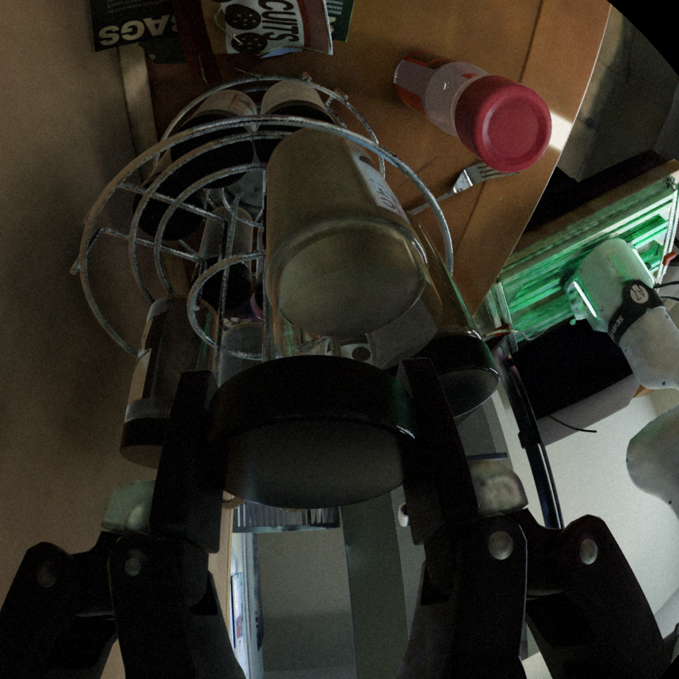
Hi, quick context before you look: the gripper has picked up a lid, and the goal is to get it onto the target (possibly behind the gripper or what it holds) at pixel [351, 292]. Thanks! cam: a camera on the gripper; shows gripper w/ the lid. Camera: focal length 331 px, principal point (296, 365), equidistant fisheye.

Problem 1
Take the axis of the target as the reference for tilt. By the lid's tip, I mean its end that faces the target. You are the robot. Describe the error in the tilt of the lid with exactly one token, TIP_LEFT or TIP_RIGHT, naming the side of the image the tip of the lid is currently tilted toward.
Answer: TIP_RIGHT
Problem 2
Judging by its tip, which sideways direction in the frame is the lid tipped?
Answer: Right
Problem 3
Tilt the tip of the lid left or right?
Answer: Left
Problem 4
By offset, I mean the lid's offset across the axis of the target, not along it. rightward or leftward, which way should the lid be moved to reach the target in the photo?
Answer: rightward
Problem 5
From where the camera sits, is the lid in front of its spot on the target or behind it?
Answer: behind
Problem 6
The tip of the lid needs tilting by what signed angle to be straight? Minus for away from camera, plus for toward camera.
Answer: +10.1°
